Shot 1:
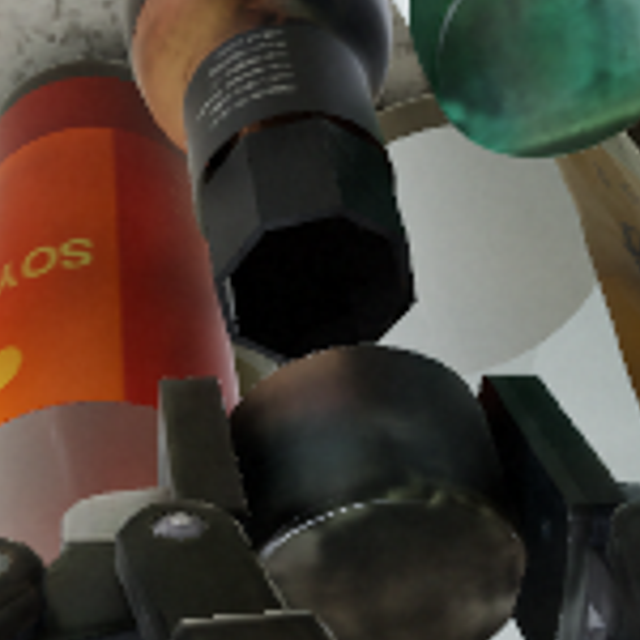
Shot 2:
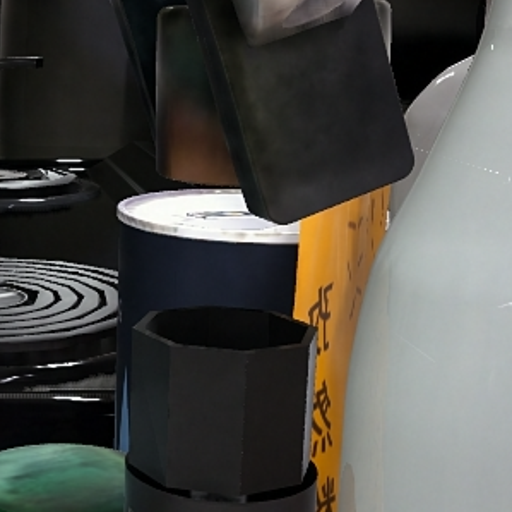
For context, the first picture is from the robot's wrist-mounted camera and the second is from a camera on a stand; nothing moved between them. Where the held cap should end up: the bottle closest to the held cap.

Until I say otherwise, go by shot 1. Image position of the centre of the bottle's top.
[316, 290]
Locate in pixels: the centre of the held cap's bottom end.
[350, 446]
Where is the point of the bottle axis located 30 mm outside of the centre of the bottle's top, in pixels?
[349, 446]
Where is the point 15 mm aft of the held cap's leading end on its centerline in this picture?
[368, 533]
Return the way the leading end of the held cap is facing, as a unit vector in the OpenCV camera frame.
[-0.02, -0.65, 0.76]
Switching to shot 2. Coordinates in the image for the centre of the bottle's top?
[224, 327]
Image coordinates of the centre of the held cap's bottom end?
[269, 172]
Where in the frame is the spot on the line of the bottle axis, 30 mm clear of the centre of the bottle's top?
[233, 130]
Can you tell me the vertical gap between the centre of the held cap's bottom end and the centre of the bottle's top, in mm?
23.4
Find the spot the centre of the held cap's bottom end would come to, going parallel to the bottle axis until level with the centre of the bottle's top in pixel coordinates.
[261, 322]
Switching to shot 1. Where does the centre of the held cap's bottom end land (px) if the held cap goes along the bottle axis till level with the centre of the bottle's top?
[324, 327]
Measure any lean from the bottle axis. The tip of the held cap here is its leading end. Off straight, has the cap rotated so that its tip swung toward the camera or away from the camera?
Away from the camera
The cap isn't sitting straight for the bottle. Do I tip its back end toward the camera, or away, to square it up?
Away
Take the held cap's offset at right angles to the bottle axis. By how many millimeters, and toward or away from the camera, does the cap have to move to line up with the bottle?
6.9 mm toward the camera.
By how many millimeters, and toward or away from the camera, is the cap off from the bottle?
6.9 mm away from the camera.
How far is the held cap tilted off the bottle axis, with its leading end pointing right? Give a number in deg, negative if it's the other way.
0
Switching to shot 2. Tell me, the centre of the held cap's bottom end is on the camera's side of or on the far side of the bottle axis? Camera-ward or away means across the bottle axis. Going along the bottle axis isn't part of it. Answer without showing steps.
far side
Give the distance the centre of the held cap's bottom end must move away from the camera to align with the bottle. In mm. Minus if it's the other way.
-4.2
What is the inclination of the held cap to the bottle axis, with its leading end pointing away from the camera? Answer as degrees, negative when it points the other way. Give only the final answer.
1
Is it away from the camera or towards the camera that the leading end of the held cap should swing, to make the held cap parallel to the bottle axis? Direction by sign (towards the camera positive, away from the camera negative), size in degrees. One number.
1
